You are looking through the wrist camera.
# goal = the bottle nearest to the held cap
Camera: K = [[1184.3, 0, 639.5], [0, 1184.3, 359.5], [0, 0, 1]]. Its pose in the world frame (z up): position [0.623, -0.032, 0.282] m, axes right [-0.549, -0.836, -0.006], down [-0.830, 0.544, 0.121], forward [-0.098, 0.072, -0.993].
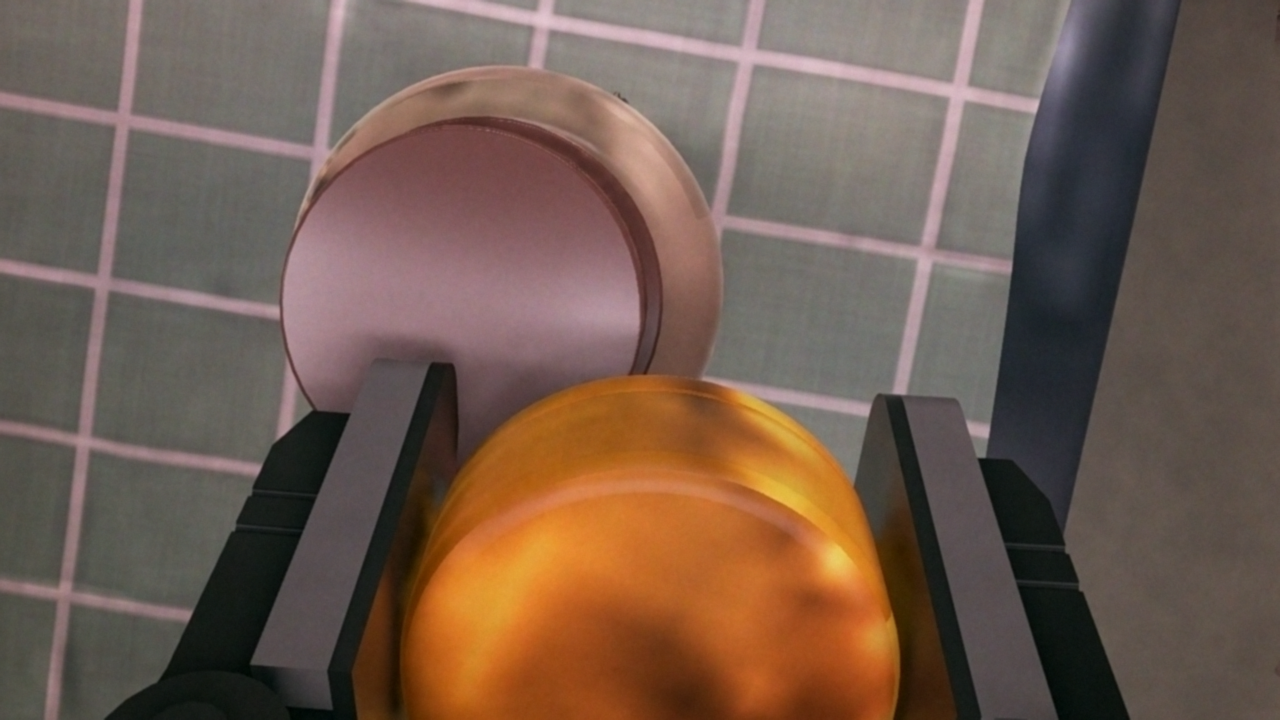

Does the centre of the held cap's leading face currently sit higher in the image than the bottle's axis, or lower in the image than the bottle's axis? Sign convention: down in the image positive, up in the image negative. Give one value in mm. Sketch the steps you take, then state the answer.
Leading end at (651, 579), bottle at (461, 311)
Gap along the axis ≈ 7.8 mm
Pushed straight on, it lands at (651, 554)
Its miss has a component of 242.8 px down in the image
Scale that way ≈ 10.37 px/mm
Offset = 242.8 / 10.37 = 23.4 mm
Final answer: 23.4
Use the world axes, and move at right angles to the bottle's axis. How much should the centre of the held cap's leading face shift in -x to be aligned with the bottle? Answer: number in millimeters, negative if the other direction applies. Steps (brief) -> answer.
Move right ≈ -17.9 mm, along [-0.55, -0.84, 0.00]
Move down in the image ≈ -23.4 mm, along [-0.84, 0.55, 0.00]
x: -17.9 × -0.55 + -23.4 × -0.84 = 29.5 mm
Final answer: -29.5
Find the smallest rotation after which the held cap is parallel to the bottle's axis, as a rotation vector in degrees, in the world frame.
[9, 11, 0]
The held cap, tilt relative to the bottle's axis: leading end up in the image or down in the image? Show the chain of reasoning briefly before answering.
Leading end at (651, 579)
10 mm back along its center line: (649, 644)
If it were straight, that would be at (651, 616)
The difference has a component of 28.5 px down in the image
At about 11.85 px/mm, that's 28.5 / 11.85 = 2.4 mm
Its rear end leans asin(2.4 / 10) = 14° that way, so its leading end points up in the image
Final answer: up
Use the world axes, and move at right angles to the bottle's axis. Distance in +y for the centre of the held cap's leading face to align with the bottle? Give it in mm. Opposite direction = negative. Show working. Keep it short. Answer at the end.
Move right ≈ -17.9 mm, along [-0.55, -0.84, 0.00]
Move down in the image ≈ -23.4 mm, along [-0.84, 0.55, 0.00]
y: -17.9 × -0.84 + -23.4 × 0.55 = 2.2 mm
Final answer: 2.2
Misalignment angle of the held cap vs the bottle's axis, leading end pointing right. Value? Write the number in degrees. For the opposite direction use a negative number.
1
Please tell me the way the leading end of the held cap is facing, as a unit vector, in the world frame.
[0.19, -0.15, -0.97]
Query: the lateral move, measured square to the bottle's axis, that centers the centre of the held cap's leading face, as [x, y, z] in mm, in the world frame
[29.4, 2.1, 0.0]
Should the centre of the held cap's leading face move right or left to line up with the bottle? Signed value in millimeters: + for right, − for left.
-17.9
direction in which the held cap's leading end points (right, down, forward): [0.02, -0.36, 0.93]
